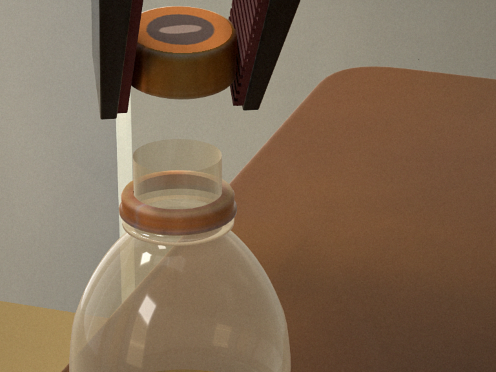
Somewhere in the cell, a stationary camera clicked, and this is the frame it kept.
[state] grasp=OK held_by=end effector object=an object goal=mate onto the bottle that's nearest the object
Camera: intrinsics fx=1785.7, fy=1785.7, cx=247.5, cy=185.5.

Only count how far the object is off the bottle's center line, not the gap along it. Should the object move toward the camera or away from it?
away
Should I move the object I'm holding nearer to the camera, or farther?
I should move it farther.
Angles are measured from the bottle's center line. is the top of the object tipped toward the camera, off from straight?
yes
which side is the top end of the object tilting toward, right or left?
right
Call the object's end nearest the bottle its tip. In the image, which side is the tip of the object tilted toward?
Left
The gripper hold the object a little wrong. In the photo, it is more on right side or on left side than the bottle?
Right side
